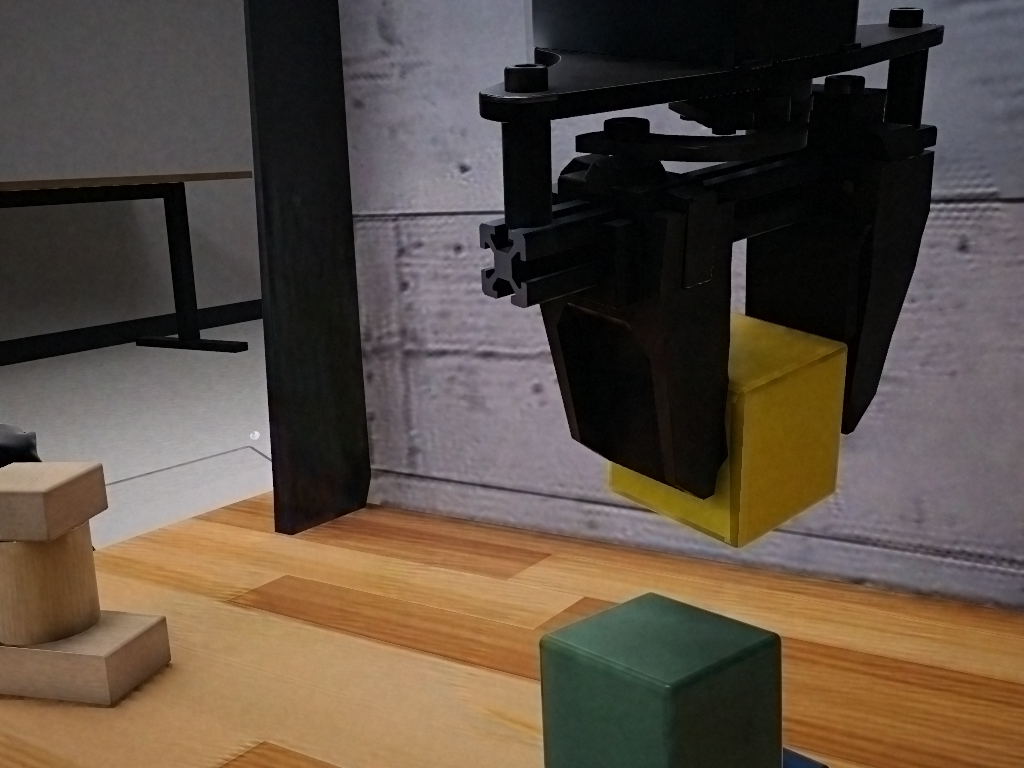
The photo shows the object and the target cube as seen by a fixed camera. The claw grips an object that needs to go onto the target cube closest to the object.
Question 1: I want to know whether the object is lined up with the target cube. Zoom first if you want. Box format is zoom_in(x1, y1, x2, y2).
zoom_in(430, 208, 990, 768)
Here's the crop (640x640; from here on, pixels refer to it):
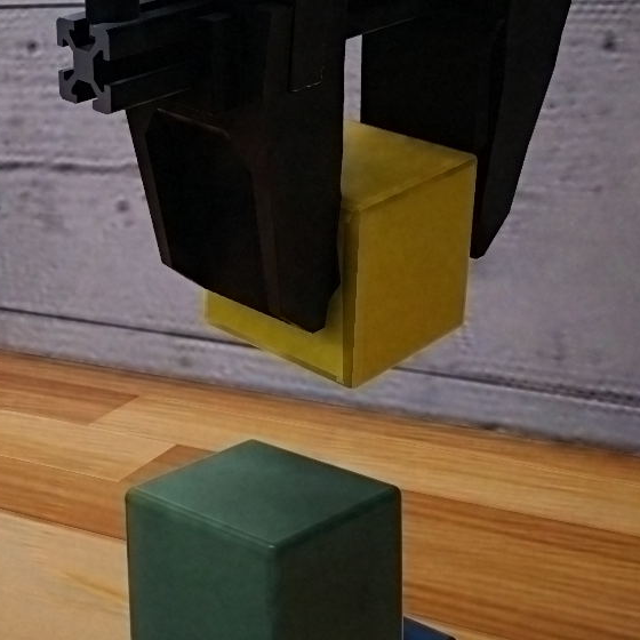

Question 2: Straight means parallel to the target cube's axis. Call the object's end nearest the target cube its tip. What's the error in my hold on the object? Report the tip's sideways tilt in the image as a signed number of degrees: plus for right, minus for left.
-3°

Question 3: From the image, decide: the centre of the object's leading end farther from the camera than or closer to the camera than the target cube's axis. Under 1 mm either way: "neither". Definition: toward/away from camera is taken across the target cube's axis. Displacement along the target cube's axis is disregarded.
Farther

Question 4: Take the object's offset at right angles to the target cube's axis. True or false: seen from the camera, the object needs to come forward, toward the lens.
True

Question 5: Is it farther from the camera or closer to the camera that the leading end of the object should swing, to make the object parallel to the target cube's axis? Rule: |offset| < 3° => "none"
Closer

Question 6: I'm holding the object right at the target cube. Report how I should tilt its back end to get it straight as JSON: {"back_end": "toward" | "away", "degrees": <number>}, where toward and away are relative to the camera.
{"back_end": "away", "degrees": 12}

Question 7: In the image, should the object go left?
Yes

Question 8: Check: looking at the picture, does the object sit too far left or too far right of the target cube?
Too far right

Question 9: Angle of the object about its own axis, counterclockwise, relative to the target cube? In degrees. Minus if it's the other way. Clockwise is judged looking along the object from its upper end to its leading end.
1

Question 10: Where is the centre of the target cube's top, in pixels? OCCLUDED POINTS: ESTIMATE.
(261, 485)

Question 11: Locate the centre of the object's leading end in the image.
(332, 326)

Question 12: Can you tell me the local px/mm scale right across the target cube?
6.8

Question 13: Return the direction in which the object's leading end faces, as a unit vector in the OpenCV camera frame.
[0.04, 0.92, 0.39]

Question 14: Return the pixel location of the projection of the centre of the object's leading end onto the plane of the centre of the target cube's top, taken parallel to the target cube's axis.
(334, 441)

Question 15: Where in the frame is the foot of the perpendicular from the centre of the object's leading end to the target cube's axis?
(257, 361)
